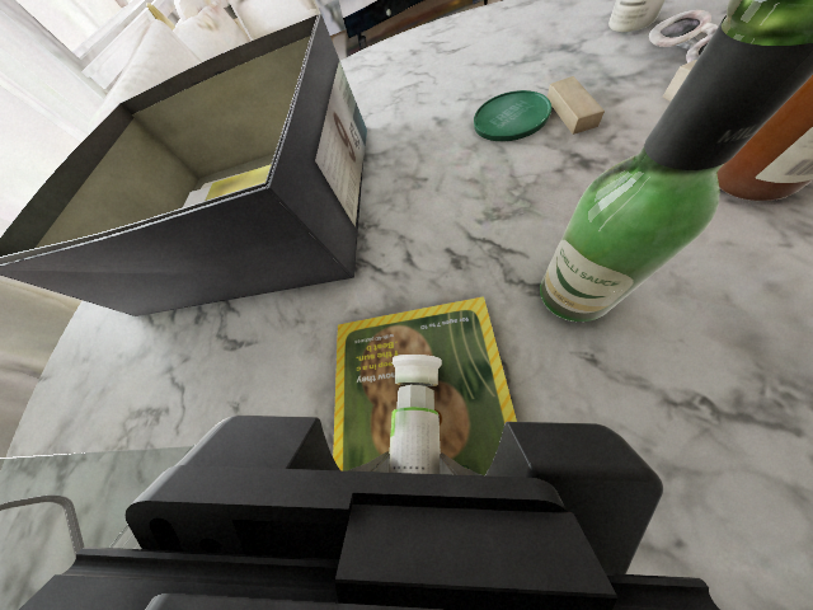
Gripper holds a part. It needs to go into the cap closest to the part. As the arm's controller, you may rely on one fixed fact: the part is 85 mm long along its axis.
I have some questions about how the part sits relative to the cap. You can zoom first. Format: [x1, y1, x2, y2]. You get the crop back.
[320, 320, 480, 480]
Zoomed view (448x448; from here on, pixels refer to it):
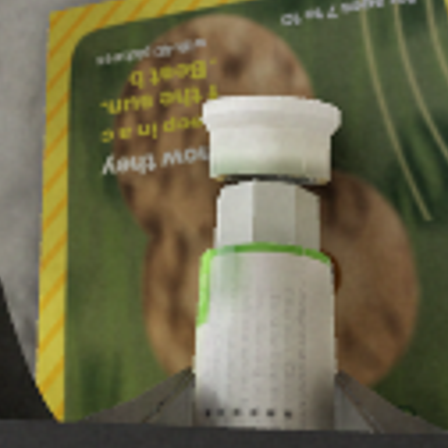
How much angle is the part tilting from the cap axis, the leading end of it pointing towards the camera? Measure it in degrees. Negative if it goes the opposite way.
-16
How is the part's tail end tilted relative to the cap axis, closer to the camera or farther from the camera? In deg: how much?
Closer, 16 deg
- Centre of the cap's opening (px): (268, 179)
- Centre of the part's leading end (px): (267, 198)
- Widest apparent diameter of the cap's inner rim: 104 px
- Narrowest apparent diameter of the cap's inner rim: 9 px
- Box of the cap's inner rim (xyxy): [216, 174, 320, 184]
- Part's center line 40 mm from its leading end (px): (263, 401)
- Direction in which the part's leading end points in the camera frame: [0.04, -0.78, 0.62]
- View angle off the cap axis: 85 deg
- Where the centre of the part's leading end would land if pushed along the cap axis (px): (267, 178)
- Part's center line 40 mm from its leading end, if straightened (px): (261, 398)
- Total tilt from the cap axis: 16 deg
